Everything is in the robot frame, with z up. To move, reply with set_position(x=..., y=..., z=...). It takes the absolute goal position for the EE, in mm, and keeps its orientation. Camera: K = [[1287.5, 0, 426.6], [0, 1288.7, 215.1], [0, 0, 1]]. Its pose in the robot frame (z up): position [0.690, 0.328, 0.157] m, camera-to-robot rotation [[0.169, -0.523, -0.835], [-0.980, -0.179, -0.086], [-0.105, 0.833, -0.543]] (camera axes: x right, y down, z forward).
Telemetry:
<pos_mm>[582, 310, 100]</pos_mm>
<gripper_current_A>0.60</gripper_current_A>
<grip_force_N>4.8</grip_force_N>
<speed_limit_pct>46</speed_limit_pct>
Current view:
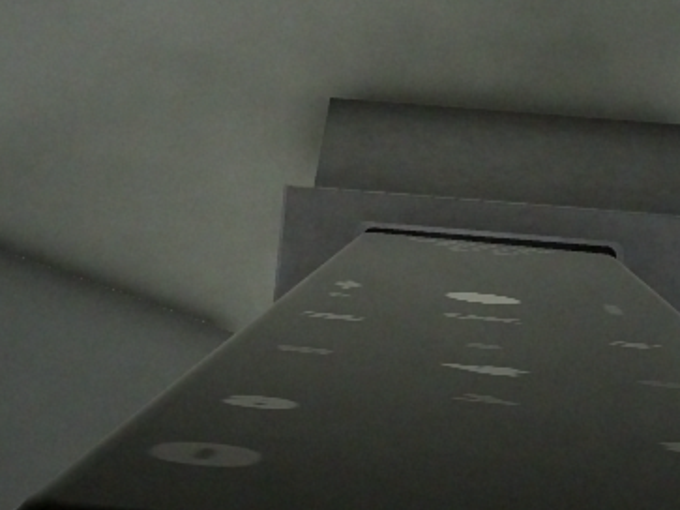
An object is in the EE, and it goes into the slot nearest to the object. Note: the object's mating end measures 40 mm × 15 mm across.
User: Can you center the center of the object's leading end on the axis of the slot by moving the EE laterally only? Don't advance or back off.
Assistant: set_position(x=582, y=310, z=100)
